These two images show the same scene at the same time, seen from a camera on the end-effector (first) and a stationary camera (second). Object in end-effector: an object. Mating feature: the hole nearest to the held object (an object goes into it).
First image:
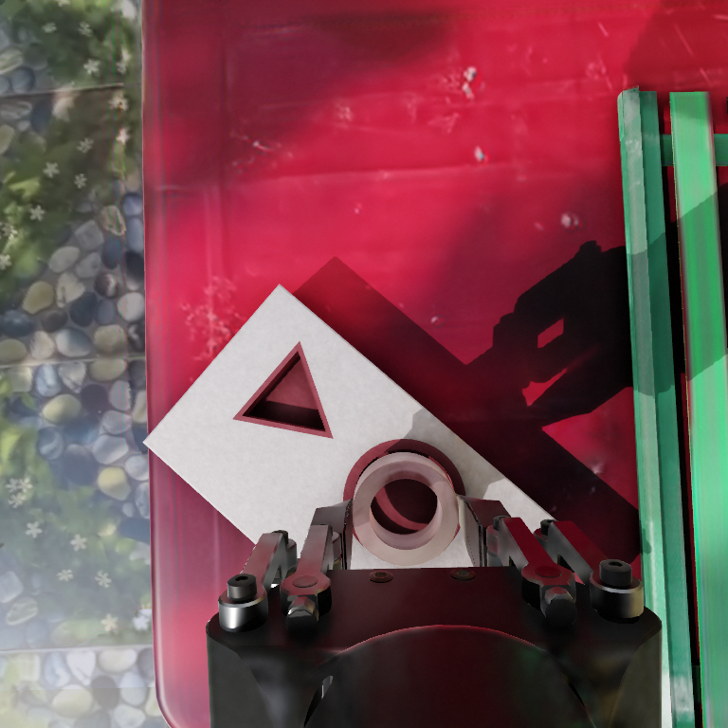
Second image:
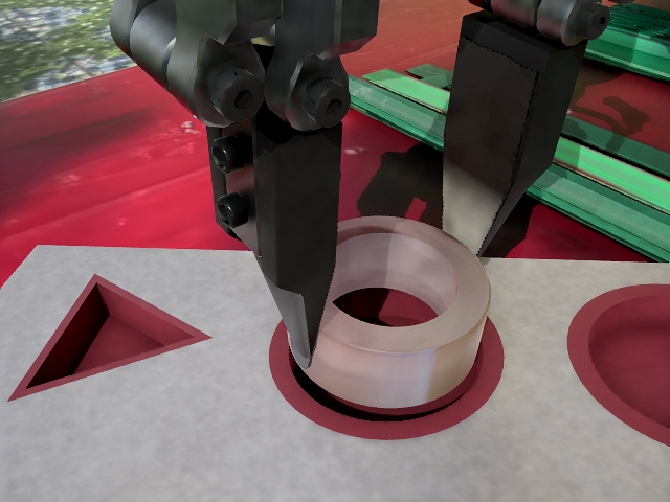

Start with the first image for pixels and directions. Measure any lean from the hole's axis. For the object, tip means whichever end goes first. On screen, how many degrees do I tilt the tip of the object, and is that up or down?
7°, down
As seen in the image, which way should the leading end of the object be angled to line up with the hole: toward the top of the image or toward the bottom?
bottom
